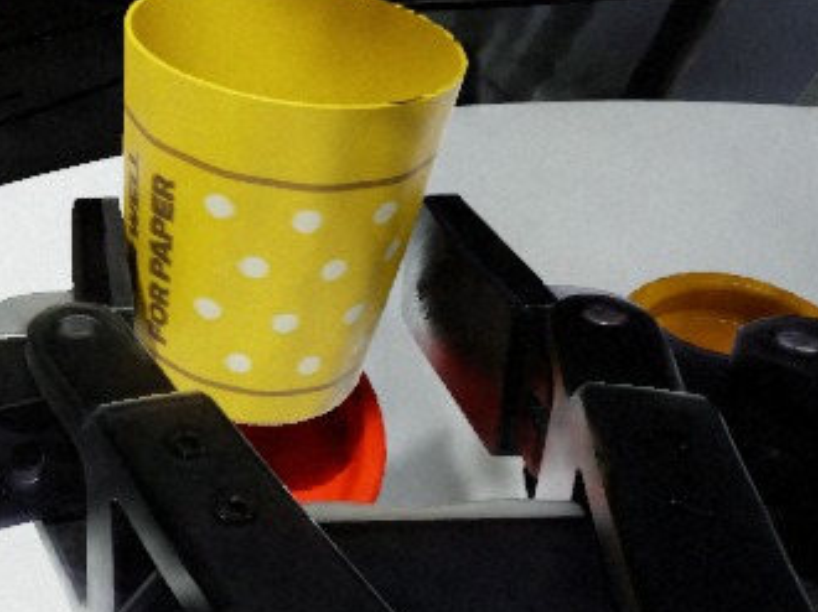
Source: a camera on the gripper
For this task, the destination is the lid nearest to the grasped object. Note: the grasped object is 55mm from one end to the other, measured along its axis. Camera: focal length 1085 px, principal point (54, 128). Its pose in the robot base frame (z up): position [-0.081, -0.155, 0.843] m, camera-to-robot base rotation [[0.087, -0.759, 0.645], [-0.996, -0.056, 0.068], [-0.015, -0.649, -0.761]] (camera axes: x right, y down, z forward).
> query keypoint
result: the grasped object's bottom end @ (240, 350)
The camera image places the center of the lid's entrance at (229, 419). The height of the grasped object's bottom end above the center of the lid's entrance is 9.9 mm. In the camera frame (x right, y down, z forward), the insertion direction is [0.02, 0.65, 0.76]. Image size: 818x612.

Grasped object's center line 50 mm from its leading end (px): (288, 67)
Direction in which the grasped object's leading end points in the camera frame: [-0.05, 0.89, 0.46]
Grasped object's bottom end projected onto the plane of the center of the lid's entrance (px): (233, 379)
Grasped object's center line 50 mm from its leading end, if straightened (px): (286, 155)
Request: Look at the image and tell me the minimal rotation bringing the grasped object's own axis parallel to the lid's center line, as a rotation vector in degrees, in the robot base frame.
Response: [-2, -22, 0]
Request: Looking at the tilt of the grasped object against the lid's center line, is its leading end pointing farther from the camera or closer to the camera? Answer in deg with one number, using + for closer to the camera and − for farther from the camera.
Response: 22
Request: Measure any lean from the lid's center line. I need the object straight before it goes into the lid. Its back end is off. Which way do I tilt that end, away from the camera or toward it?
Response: Toward the camera.
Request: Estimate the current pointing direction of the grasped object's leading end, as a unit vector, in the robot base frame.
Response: [-0.38, 0.04, -0.92]
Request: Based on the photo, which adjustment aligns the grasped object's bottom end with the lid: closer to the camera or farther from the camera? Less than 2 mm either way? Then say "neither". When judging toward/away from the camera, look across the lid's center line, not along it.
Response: Closer
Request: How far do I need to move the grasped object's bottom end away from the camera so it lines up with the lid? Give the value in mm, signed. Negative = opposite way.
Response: -7
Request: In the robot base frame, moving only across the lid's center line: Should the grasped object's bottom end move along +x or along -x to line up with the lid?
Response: -x
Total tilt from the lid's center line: 22°
